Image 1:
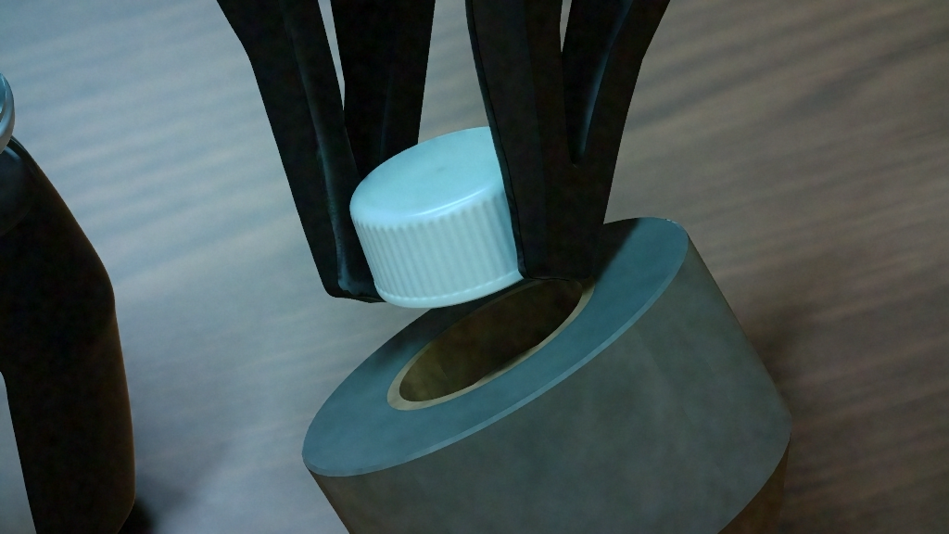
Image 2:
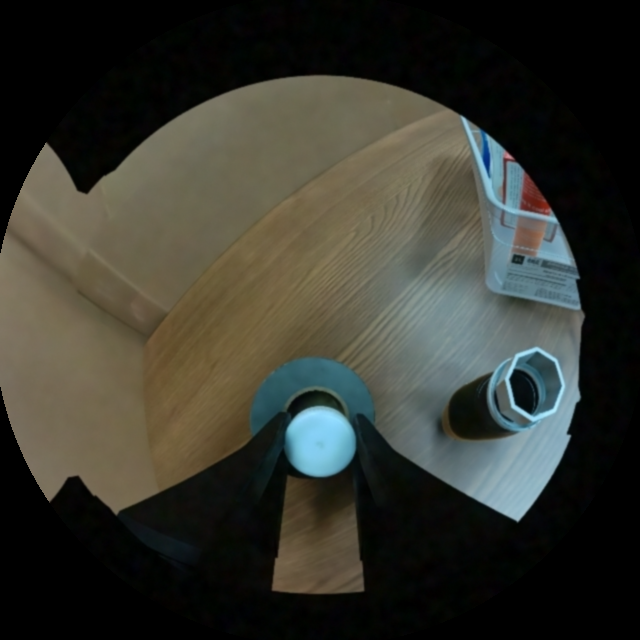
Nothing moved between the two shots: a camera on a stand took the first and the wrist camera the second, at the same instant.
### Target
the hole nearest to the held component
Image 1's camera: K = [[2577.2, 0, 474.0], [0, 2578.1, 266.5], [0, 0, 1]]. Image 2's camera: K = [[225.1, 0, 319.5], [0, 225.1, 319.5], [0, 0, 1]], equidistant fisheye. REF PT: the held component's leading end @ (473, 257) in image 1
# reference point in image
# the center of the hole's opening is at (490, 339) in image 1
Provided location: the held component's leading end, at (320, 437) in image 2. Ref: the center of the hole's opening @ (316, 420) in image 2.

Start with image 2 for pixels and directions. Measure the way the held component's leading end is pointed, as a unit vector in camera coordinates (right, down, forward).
[0.00, 0.31, 0.95]
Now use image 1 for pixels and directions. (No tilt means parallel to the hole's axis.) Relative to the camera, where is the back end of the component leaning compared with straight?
Toward the camera
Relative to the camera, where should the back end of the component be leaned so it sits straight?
Away from the camera
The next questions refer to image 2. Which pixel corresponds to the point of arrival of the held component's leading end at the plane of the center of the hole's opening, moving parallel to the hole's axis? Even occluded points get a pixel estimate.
(315, 433)
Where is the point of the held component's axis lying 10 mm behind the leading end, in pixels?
(320, 442)
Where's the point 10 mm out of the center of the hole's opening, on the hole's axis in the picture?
(320, 423)
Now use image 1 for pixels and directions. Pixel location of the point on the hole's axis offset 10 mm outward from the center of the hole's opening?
(456, 284)
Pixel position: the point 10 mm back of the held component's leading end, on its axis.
(451, 199)
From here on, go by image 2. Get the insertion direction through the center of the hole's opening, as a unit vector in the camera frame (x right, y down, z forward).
[-0.23, 0.28, 0.93]
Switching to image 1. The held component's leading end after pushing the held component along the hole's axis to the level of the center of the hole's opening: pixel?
(509, 316)
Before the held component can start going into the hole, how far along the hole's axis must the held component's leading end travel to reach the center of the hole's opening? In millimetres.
10.8 mm
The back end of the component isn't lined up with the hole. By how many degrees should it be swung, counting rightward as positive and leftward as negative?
-10°
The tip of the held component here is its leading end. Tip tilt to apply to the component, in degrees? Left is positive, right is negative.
-10°
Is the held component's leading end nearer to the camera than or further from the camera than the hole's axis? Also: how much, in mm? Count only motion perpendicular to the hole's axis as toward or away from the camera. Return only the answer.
5.2 mm further
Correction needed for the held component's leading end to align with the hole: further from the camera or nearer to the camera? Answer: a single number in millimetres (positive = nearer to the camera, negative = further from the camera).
+5.2
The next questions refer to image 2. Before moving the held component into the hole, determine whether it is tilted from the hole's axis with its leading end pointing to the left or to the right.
right
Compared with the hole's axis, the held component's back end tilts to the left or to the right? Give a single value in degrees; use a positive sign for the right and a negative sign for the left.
-14
